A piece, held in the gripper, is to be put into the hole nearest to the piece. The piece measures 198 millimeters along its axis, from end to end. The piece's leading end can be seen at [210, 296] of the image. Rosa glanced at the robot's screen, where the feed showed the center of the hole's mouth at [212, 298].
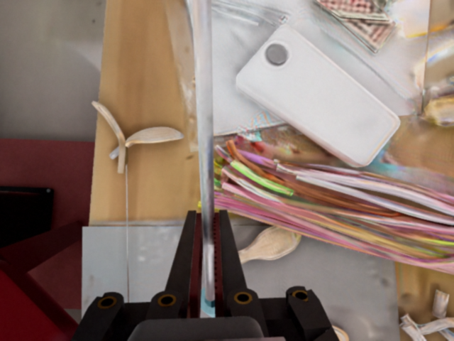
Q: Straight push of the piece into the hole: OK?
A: No. Tilt the piece's tail end 8° left and 22° down in the image, pivoting on its leading end. Then guide it straight in.
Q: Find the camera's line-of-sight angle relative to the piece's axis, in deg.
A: 32°
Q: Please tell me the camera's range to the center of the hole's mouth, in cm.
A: 26.3 cm
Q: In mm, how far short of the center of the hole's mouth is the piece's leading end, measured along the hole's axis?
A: Can't tell exactly from nearly end-on: roughly 0 to 28 mm. A side view would help.
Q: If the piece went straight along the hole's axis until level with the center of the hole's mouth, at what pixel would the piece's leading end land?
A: [213, 299]
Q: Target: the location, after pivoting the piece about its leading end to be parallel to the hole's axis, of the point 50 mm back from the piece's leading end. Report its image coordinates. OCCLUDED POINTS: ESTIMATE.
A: [194, 281]
